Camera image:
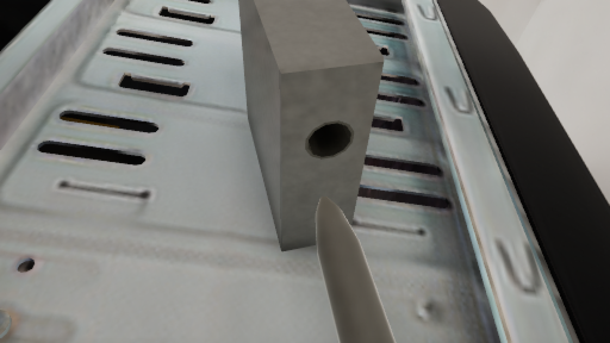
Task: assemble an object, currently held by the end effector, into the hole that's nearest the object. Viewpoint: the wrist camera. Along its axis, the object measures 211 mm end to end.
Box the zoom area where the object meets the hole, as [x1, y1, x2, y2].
[170, 30, 480, 340]
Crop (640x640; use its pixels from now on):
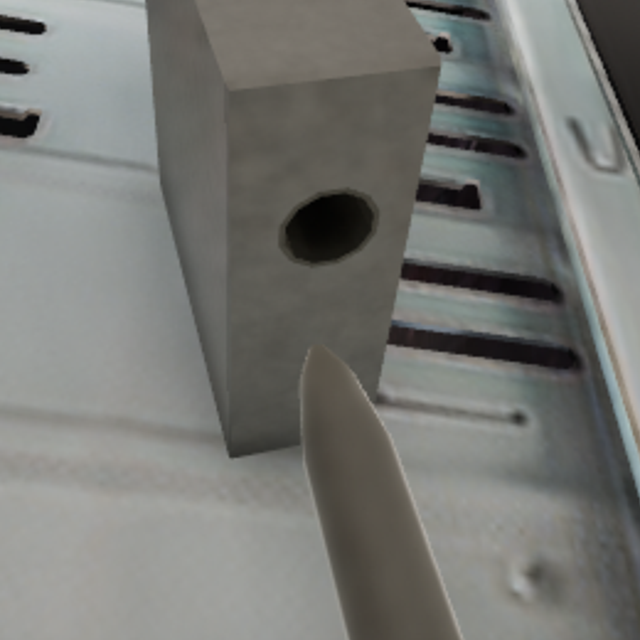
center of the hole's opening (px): [329, 229]
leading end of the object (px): [317, 350]
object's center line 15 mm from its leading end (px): [373, 538]
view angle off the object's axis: 44°
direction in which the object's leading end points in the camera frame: [-0.16, -0.61, 0.77]
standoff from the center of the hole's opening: 0.014 m
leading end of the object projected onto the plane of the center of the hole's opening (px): [265, 206]
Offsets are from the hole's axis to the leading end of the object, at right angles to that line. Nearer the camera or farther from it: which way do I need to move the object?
Farther from it.
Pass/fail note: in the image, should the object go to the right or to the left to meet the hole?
To the right
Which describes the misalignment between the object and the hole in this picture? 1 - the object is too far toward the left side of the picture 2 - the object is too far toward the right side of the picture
1
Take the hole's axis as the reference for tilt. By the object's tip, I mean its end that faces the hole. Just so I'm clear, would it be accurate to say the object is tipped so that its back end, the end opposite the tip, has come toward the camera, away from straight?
Yes
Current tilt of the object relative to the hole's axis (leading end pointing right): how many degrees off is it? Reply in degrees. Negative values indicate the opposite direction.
2
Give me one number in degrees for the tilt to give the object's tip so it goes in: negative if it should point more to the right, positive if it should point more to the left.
+2°
